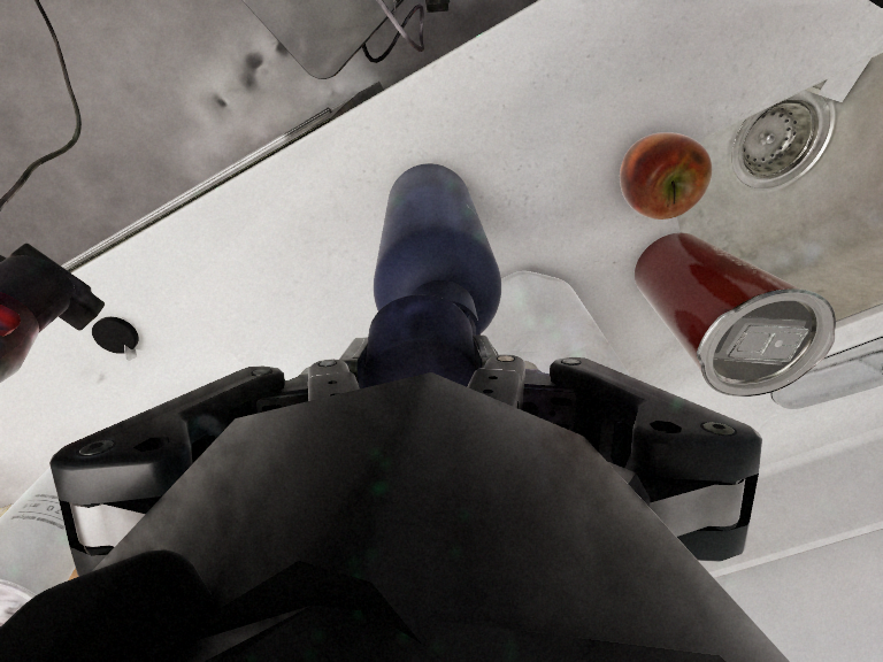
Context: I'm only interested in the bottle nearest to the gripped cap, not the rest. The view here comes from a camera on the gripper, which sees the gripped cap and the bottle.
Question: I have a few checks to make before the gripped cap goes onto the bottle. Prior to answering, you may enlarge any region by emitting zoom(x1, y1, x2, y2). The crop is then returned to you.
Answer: zoom(290, 200, 490, 400)
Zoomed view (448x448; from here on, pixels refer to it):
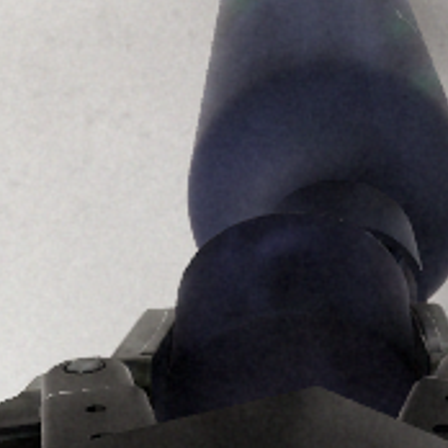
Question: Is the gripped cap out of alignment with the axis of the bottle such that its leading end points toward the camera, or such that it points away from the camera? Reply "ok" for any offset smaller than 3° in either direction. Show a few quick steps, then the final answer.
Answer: If it were straight, the gripped cap would be seen about 32° from end-on
It's seen about 40° from end-on
Its tail end leans 40 - 32 = 8° away from the camera, so its leading end points toward the camera
Answer: toward
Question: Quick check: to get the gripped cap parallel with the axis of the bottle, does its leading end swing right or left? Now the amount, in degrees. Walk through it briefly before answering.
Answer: Leading end at (293, 304)
20 mm back along its center line: (293, 380)
If it were straight, that would be at (295, 367)
The difference has a component of 2.7 px left
At about 5.97 px/mm, that's 2.7 / 5.97 = 0.5 mm
Its tail end leans asin(0.5 / 20) = 1° that way, so its leading end points right
Answer: 1° left
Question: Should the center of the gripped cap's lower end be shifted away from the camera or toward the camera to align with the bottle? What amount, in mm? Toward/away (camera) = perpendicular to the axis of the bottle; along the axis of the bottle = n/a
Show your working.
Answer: Leading end at (293, 304), bottle at (341, 300)
Gap along the axis ≈ 24.7 mm
Pushed straight on, it lands at (292, 240)
Its miss has a component of 63.3 px toward the camera
Scale that way ≈ 4.14 px/mm
Offset = 63.3 / 4.14 = 15.3 mm
Answer: 15.3 mm away
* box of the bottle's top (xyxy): [255, 224, 426, 370]
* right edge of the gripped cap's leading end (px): (409, 298)
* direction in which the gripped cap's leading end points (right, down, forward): [-0.03, -0.64, 0.77]
